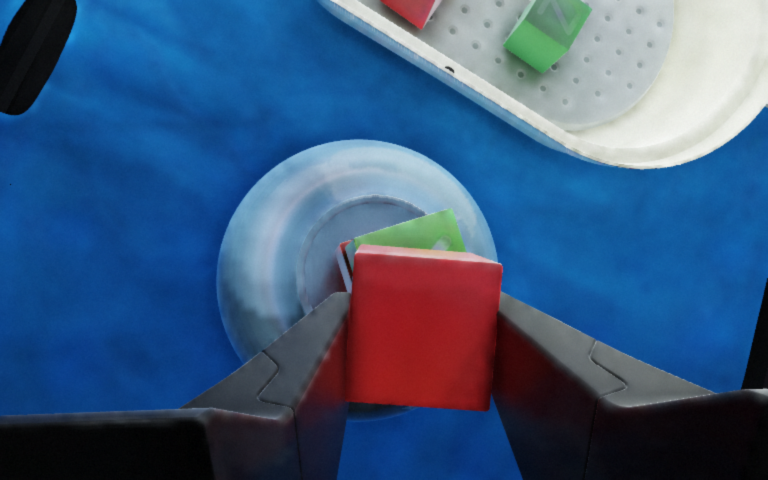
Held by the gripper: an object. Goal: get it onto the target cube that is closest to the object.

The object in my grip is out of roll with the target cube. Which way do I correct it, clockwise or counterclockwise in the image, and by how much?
Counterclockwise, by 22.3°.

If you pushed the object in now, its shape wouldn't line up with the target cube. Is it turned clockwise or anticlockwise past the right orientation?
It's turned clockwise past it.

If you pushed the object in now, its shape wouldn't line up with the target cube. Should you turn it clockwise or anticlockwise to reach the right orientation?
Turn it anticlockwise.

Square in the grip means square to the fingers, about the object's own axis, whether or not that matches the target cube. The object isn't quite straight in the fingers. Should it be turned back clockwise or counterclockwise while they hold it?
It should be turned back counterclockwise, 6.4 degrees.

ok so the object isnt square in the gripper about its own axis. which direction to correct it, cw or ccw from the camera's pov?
ccw

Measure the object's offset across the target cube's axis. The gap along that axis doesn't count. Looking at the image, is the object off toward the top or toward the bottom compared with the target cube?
It's off toward the bottom of the image.

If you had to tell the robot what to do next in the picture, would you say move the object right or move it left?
I'd say move it right.

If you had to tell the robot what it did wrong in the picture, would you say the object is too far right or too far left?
I'd say it's too far left.

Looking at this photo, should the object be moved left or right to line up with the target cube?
It should be moved right.

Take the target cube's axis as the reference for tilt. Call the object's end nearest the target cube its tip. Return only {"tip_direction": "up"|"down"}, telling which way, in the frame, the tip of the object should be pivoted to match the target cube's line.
{"tip_direction": "down"}

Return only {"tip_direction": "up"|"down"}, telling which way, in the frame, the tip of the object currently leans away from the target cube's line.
{"tip_direction": "up"}

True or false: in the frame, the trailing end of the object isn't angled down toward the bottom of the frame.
False

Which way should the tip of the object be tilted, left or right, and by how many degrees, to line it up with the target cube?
Left, 8.2 degrees

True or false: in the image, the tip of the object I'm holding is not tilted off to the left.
True

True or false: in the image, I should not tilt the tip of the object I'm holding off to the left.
False
